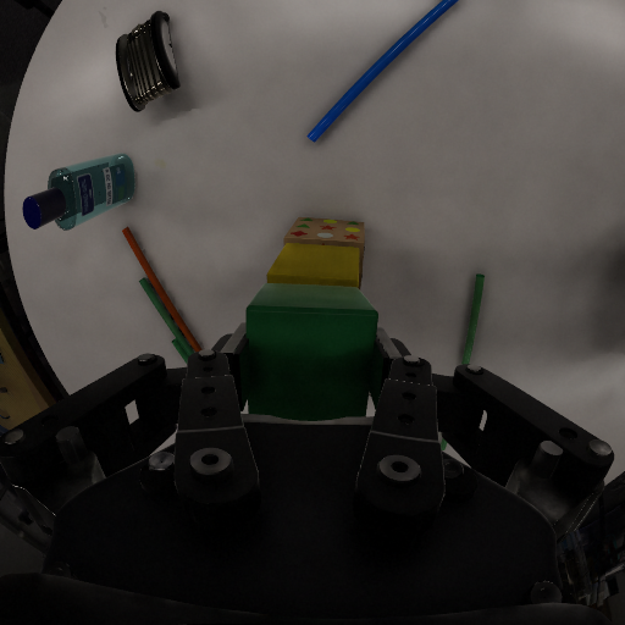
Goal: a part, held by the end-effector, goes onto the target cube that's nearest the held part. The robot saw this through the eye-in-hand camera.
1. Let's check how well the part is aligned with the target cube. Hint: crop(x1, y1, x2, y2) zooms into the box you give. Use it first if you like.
crop(140, 230, 380, 470)
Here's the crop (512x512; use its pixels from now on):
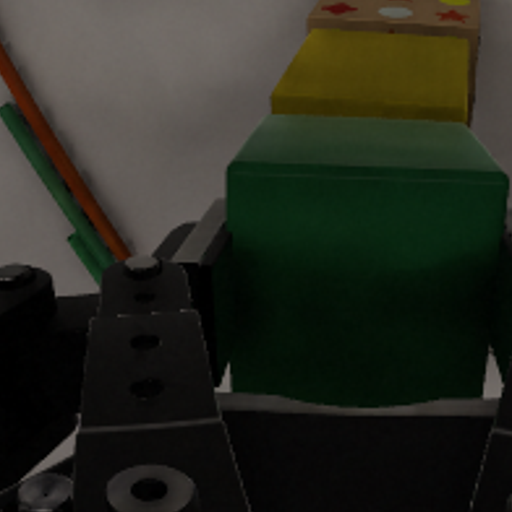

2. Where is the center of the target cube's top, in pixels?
(364, 185)

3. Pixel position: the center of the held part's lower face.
(360, 214)

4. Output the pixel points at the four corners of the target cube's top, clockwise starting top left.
(267, 92), (468, 107), (451, 268), (277, 250)

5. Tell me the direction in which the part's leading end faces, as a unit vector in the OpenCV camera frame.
[-0.02, -0.26, 0.97]

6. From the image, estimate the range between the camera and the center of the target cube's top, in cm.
18.2 cm

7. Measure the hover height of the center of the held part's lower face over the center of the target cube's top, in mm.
13.0 mm

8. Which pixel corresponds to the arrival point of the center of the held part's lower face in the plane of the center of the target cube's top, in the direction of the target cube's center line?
(367, 186)

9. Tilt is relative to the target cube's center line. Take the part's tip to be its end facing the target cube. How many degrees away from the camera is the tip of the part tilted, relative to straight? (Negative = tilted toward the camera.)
18°

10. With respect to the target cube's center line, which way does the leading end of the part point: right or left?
Left

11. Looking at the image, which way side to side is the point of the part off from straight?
Left

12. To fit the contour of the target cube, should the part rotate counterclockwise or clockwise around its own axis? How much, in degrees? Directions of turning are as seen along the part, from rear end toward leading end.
Counterclockwise, 1°

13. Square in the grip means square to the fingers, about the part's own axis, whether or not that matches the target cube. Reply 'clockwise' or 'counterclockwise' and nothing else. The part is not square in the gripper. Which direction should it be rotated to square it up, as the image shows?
counterclockwise
